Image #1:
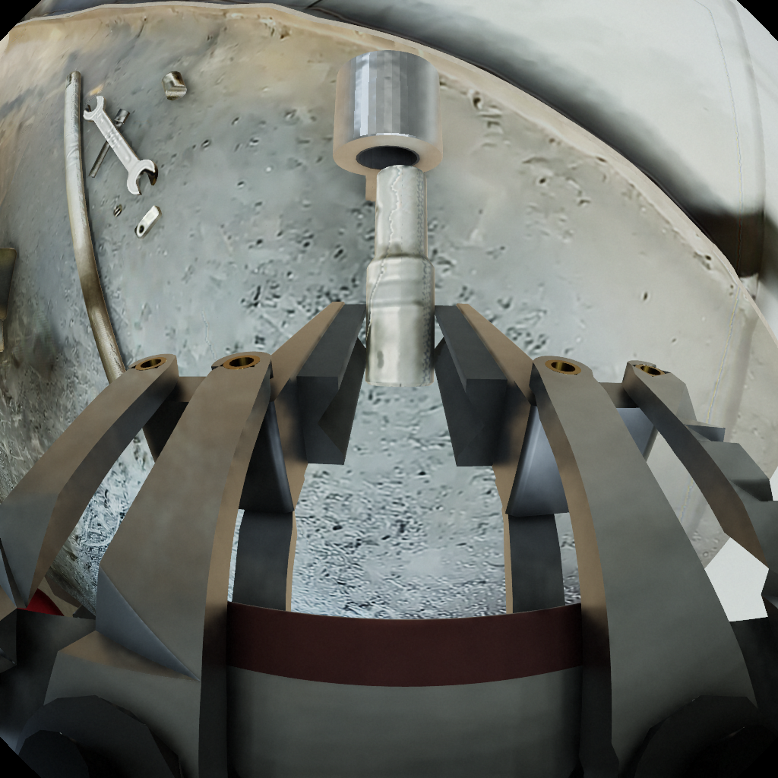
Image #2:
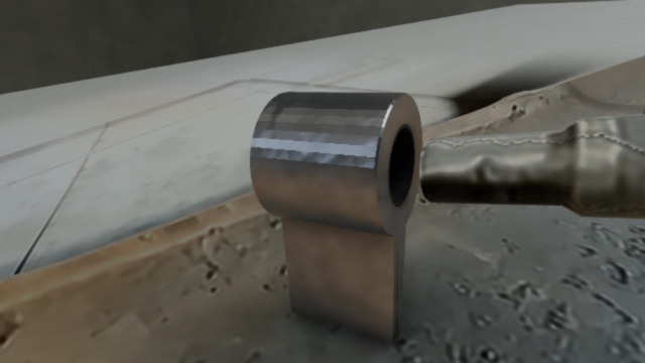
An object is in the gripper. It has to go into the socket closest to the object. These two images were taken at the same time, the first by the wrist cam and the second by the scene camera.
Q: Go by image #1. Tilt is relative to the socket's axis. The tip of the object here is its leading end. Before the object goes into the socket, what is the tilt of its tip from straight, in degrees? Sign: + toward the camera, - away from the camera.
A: -7°

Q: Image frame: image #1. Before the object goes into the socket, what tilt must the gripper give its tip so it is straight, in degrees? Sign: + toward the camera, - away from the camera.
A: +7°

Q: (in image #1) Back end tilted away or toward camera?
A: toward

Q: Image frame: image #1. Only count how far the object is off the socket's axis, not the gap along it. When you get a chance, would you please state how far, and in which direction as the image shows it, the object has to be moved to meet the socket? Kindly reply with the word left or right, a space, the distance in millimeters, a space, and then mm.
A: left 5 mm

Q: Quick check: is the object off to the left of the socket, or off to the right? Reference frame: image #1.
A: It's off to the right.

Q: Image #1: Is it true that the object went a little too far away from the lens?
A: Yes
